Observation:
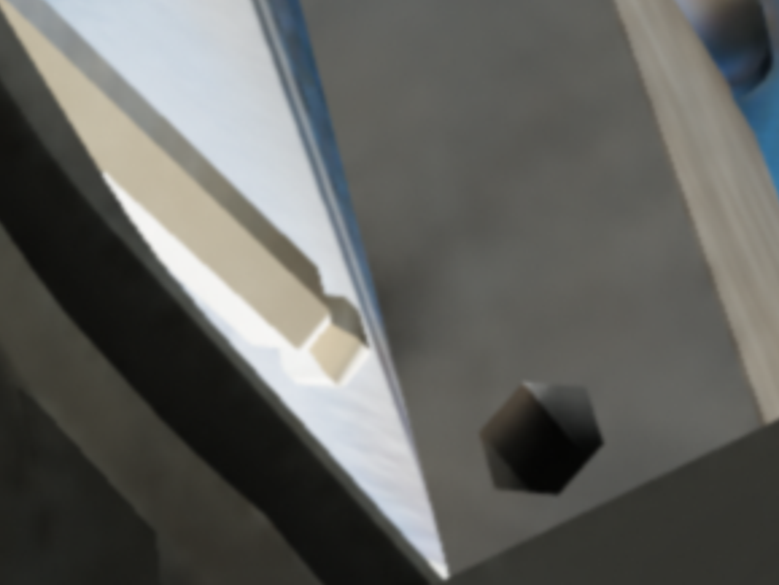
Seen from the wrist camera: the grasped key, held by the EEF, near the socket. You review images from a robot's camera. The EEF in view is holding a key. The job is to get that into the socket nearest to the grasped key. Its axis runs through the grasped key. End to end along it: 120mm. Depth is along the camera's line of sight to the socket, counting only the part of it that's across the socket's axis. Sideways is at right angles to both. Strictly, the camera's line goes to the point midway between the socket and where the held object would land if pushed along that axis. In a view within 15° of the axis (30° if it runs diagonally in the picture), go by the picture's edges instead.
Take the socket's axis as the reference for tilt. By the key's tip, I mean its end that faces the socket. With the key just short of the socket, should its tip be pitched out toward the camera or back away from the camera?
Out toward the camera
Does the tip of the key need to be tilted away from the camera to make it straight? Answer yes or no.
no
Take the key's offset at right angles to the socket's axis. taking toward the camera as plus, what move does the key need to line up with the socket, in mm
+12 mm
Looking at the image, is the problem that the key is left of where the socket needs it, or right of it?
It's left of it.
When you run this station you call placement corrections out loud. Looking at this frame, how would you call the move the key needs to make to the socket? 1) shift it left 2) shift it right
2
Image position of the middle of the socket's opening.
[540, 437]
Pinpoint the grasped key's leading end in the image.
[339, 356]
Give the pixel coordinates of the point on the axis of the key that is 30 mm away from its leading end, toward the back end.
[100, 134]
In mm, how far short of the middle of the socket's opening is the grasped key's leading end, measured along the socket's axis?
1 mm
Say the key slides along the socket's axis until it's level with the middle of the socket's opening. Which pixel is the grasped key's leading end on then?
[348, 366]
